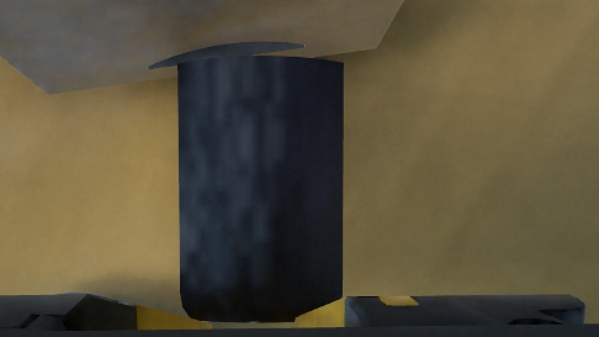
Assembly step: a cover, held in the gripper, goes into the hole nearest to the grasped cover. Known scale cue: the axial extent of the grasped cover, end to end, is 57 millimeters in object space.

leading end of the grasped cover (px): [260, 60]
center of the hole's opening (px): [225, 51]
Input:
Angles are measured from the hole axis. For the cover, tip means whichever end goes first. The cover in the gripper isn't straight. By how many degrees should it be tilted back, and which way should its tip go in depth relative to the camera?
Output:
7.4°, tip away from the camera
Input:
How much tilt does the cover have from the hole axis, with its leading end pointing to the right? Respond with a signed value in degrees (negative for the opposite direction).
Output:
8.2
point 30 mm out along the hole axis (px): [243, 180]
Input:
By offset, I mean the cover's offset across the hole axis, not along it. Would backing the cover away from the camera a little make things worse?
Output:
No
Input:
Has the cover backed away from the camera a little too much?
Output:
No
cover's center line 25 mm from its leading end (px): [260, 176]
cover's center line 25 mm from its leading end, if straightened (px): [277, 173]
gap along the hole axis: 5.6 mm
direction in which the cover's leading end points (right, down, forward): [0.00, -1.00, -0.05]
